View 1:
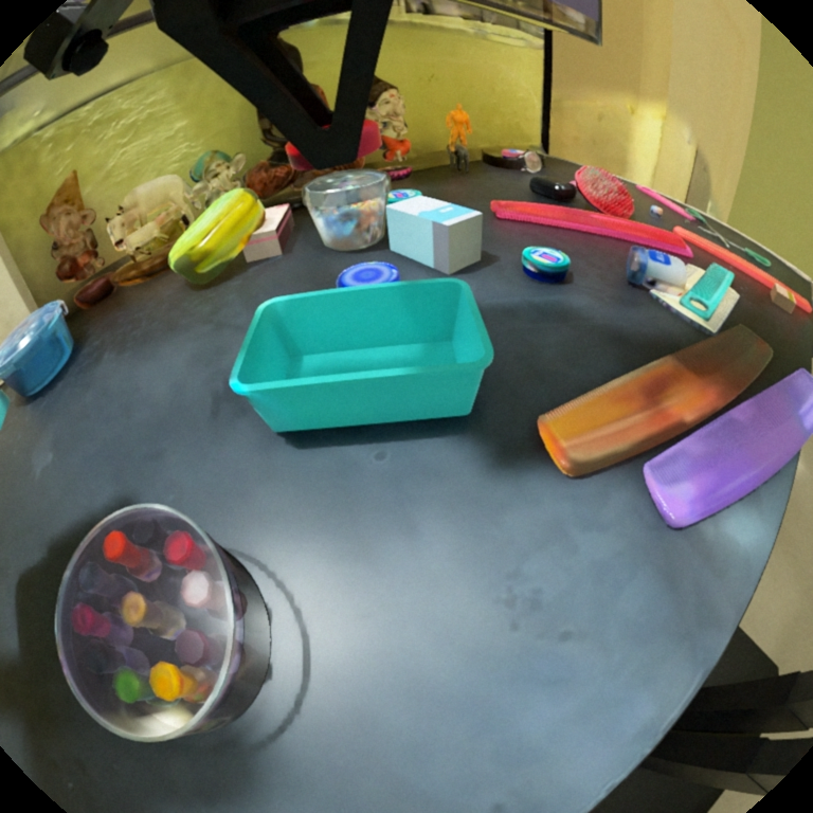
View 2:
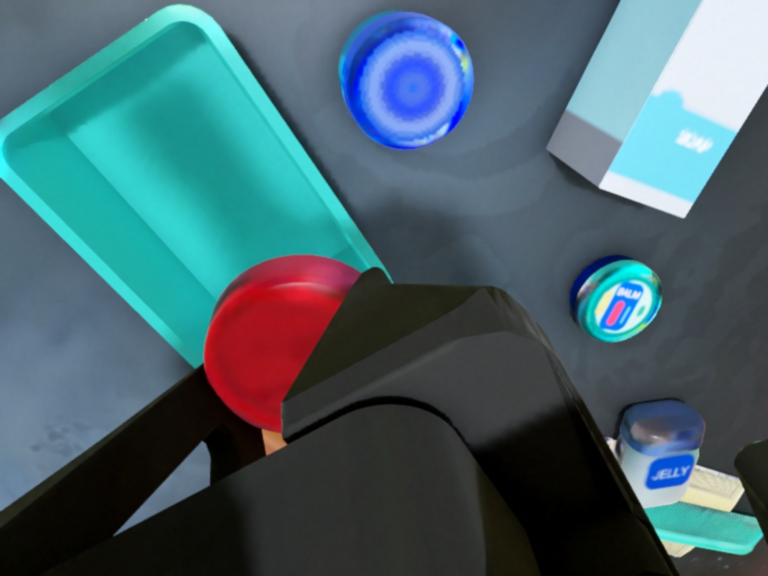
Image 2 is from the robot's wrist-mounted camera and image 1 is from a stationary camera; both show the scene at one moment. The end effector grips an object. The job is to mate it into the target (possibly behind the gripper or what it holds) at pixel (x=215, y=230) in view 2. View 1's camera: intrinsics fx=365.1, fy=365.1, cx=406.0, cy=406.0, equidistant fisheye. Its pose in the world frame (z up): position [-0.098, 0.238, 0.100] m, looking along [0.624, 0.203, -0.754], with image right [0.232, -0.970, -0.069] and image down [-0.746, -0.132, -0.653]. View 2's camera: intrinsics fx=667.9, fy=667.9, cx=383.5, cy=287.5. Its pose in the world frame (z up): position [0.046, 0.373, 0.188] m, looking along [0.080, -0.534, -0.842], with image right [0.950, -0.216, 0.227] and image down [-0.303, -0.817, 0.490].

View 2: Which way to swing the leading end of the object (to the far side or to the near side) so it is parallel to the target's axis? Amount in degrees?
1° to the near side
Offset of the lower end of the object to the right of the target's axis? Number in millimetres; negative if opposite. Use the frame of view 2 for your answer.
16.8
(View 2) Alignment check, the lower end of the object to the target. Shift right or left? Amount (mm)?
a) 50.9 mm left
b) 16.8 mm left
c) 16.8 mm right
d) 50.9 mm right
b
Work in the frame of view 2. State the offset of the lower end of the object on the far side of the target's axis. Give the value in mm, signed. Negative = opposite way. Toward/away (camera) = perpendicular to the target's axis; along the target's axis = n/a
-8.5
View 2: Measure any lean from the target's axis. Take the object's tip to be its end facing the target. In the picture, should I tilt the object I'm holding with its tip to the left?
Yes
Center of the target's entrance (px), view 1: (357, 324)
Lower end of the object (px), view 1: (336, 153)
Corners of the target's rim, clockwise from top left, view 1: (265, 303), (460, 280), (488, 360), (233, 386)
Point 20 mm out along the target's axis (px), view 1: (350, 285)
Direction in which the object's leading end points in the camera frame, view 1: [0.14, 0.56, 0.81]
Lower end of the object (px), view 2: (302, 334)
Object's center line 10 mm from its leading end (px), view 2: (302, 364)
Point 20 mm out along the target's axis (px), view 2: (216, 263)
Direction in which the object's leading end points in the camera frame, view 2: [-0.10, -0.49, 0.87]
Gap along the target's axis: 71.0 mm
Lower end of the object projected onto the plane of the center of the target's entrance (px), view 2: (271, 197)
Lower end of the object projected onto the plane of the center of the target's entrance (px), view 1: (360, 301)
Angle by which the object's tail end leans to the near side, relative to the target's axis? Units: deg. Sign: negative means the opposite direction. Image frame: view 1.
5
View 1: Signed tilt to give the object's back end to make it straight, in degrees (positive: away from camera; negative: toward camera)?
+5°
